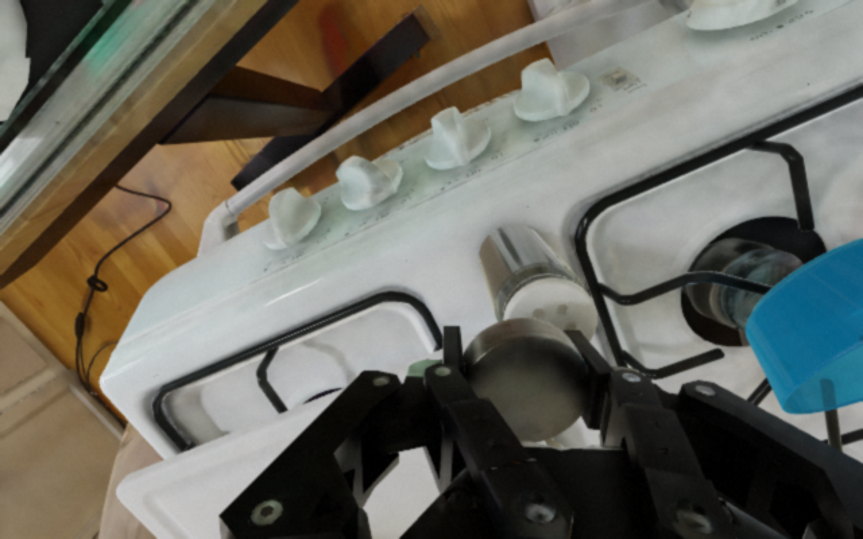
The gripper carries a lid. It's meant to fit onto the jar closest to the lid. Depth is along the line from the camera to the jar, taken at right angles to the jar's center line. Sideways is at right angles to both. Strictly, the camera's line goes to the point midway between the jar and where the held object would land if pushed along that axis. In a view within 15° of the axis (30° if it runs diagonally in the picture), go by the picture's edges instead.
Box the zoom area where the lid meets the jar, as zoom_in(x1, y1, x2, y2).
zoom_in(340, 130, 690, 480)
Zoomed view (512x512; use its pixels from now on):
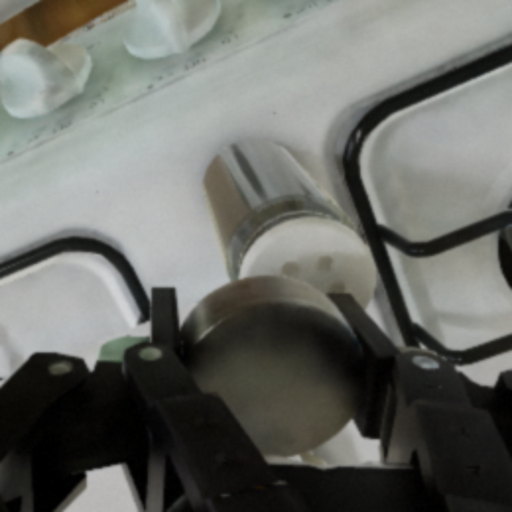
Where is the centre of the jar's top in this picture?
[309, 286]
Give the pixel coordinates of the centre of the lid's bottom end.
[261, 351]
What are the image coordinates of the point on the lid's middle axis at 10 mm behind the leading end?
[269, 375]
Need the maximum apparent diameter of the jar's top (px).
137 px
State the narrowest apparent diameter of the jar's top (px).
116 px
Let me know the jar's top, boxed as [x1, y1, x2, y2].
[242, 224, 377, 343]
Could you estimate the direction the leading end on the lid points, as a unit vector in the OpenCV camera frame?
[0.01, -0.33, 0.95]
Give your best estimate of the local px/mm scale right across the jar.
3.5
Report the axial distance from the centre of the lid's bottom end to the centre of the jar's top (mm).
25.1 mm
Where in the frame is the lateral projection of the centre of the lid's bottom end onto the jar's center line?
[337, 335]
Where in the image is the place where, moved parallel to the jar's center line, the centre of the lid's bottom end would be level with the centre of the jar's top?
[244, 301]
